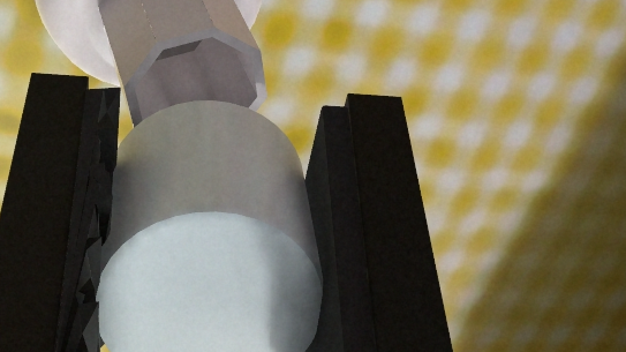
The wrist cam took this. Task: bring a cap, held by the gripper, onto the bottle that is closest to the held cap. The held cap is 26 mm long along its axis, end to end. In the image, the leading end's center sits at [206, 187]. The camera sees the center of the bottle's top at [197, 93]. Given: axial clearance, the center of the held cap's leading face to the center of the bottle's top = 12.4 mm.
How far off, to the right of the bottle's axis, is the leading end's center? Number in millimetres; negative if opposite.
-4

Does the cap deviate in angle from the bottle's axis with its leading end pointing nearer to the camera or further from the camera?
further

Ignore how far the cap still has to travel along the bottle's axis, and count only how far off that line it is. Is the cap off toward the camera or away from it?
away

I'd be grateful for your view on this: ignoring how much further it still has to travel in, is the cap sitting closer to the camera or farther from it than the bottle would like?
farther

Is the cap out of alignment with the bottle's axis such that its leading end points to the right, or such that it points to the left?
right

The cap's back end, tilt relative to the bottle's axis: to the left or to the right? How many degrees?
left, 10°

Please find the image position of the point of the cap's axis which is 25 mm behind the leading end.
[209, 304]

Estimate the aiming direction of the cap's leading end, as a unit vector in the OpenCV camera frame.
[-0.05, -0.47, 0.88]

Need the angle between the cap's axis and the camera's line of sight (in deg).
31°

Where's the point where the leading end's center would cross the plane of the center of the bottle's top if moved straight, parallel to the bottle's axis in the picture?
[184, 132]

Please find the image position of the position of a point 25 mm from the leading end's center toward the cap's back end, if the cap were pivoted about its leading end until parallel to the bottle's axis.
[259, 324]
